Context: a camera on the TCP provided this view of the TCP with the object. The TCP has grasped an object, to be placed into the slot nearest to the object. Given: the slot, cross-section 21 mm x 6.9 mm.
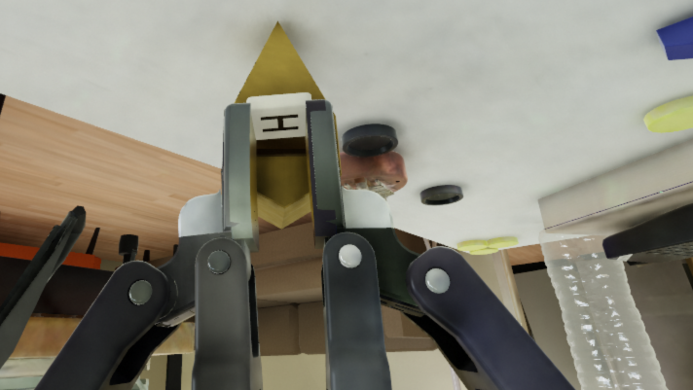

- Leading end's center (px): (281, 132)
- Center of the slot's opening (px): (282, 144)
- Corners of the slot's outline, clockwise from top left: (249, 134), (314, 134), (315, 153), (249, 154)
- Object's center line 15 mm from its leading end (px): (279, 107)
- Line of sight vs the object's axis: 29.6°
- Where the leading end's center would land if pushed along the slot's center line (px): (281, 134)
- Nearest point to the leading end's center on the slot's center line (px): (282, 142)
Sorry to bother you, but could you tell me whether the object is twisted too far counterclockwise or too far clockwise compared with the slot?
Counterclockwise
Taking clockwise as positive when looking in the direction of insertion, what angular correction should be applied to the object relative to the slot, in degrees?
1.9°
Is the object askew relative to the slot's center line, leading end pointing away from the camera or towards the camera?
Towards
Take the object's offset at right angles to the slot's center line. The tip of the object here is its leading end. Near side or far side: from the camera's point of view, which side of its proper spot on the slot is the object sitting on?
Far side
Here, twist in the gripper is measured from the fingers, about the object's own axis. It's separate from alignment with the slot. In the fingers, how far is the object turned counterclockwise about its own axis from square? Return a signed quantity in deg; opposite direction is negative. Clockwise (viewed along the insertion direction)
1.5
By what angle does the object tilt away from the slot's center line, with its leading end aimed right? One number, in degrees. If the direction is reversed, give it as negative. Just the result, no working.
5.1
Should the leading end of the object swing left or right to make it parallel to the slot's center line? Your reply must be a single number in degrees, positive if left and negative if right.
5.1
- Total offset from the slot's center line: 3.4 mm
